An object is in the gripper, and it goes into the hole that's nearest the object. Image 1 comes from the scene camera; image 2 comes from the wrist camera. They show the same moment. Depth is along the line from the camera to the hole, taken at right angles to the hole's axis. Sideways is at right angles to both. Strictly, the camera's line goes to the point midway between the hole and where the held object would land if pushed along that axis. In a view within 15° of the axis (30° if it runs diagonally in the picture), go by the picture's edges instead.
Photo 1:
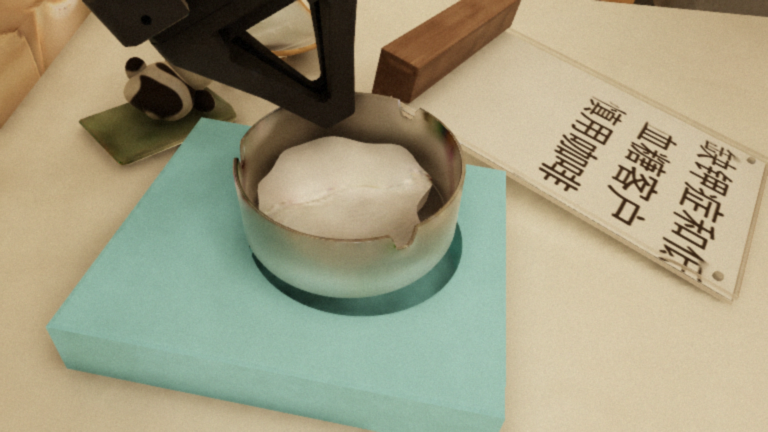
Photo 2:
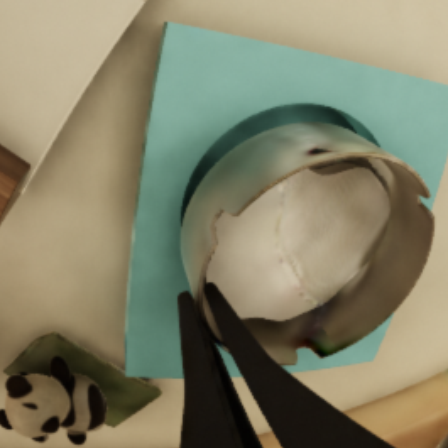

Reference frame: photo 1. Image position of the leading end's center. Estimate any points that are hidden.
(351,215)
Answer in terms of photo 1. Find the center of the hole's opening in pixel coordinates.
(357,230)
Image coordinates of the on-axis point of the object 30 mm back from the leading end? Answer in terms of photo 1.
(350,156)
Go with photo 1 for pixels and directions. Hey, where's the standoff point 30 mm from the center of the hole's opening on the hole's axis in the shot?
(362,170)
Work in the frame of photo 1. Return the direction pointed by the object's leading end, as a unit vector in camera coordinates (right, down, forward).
[-0.04, 0.70, 0.72]
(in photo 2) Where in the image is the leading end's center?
(292,227)
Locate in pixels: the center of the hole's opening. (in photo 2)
(294,214)
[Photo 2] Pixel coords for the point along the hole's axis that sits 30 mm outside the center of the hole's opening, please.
(329,254)
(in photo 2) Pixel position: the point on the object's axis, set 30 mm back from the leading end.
(331,275)
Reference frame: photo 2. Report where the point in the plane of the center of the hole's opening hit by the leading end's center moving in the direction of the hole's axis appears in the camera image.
(287,221)
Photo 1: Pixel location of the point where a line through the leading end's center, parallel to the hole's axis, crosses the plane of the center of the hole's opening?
(350,224)
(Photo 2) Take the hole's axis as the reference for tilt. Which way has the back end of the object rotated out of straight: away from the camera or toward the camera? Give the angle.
Away from the camera, 4.5°
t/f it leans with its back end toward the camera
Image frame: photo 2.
false
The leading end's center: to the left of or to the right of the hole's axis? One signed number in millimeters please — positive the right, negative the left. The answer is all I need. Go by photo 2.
-3.8
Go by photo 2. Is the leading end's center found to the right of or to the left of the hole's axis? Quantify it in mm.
Left, 3.8 mm
